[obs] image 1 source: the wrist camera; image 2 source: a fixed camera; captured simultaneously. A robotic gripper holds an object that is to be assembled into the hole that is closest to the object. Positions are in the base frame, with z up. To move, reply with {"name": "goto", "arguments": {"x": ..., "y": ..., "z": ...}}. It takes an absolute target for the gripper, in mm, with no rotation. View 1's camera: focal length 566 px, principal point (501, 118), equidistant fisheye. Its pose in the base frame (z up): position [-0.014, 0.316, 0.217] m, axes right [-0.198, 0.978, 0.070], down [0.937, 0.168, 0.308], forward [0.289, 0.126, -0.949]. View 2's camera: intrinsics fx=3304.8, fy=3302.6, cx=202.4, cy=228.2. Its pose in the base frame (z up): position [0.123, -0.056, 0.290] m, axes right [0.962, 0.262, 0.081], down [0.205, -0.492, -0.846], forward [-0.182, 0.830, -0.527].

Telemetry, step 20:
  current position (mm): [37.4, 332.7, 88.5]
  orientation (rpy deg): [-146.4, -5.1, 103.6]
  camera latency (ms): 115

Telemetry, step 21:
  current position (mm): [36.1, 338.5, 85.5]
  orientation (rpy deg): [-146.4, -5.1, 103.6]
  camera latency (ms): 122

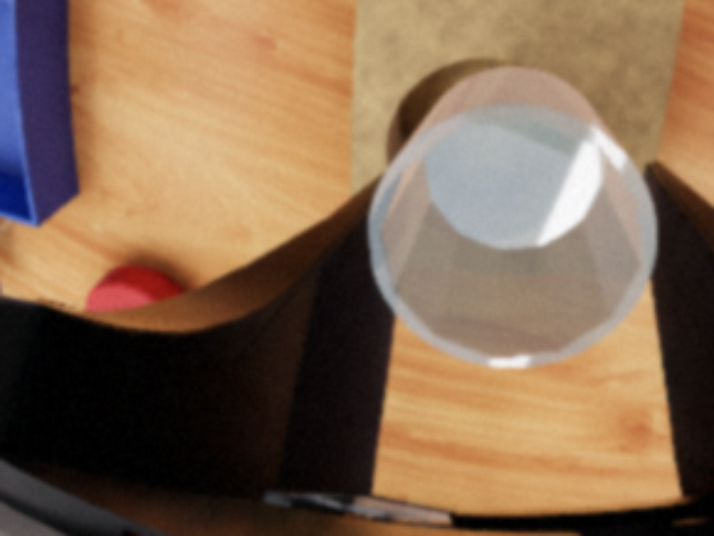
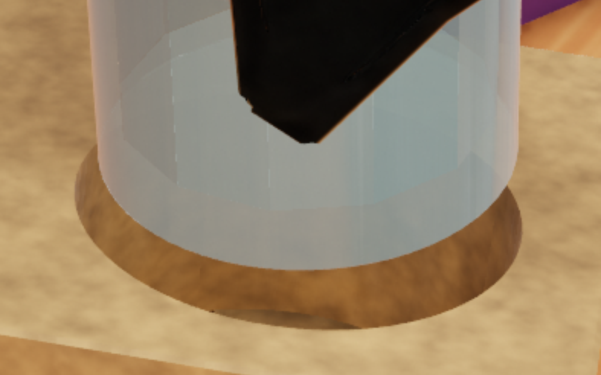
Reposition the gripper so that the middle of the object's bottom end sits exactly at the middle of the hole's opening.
{"name": "goto", "arguments": {"x": 37.4, "y": 330.1, "z": 80.5}}

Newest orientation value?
[-146.4, -5.1, 103.6]
